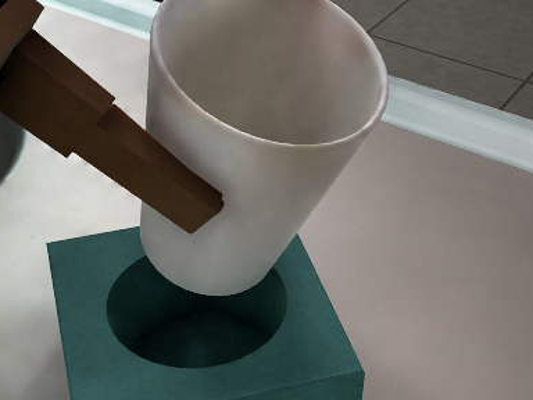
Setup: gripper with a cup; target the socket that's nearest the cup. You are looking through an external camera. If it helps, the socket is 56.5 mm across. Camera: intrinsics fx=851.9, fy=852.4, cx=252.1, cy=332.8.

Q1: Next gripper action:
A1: Tilt the cup's tail end 14.7 deg left and 14.1 deg to the far side, pivoting on its lower end. Move the cup 5 mm left and 18 mm to the near side. Then slide it straight in.
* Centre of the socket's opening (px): [197, 300]
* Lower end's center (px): [208, 239]
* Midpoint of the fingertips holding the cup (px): [250, 138]
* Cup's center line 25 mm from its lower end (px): [226, 188]
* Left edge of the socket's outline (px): [105, 307]
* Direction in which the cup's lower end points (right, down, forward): [-0.26, 0.50, 0.83]
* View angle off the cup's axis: 38.9 deg
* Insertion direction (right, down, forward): [0.02, 0.69, 0.72]
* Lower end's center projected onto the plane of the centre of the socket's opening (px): [209, 261]
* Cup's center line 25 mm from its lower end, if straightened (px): [203, 174]
